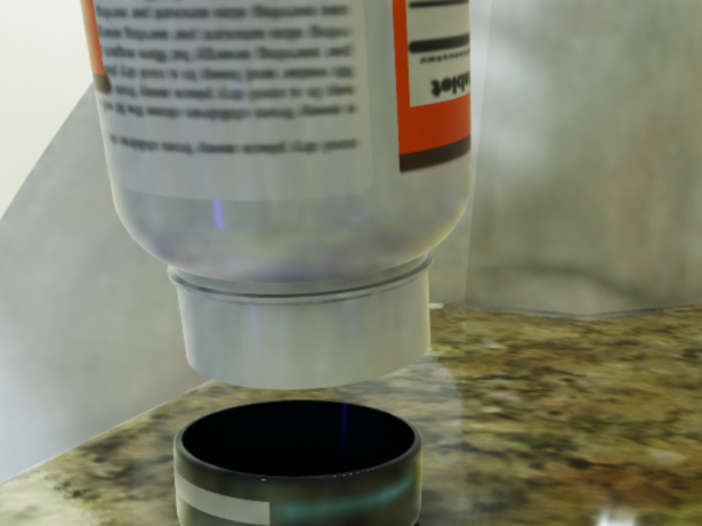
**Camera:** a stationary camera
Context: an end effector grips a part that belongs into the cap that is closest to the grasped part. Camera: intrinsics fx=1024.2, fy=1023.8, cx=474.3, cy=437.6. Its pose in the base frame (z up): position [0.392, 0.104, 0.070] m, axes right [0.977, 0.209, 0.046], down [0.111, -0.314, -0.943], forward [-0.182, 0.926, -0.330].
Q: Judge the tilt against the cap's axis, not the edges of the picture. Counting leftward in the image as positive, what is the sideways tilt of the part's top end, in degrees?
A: 4°
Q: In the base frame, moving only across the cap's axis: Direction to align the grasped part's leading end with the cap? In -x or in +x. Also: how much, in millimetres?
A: -x, 3.3 mm
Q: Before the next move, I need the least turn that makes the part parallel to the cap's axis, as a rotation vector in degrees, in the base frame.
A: [-6, 2, 0]
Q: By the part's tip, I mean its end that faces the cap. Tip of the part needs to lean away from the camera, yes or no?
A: No
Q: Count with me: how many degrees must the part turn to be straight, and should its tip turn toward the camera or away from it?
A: 5 degrees, toward the camera.
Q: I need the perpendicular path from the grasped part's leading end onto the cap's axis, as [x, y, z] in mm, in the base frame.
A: [-3.3, 3.8, 0.0]
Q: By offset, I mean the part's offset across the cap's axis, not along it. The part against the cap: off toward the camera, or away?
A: toward the camera
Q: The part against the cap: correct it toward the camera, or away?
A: away
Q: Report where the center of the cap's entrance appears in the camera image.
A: [300, 434]
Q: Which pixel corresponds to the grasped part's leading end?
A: [310, 344]
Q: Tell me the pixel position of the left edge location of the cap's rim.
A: [181, 435]
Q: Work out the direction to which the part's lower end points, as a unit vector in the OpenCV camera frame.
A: [0.02, 0.91, 0.42]
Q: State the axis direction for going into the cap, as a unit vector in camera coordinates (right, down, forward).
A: [-0.05, 0.94, 0.33]
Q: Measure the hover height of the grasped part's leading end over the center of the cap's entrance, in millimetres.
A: 16.3 mm
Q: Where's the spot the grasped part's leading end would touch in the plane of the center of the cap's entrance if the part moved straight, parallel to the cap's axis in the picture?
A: [311, 444]
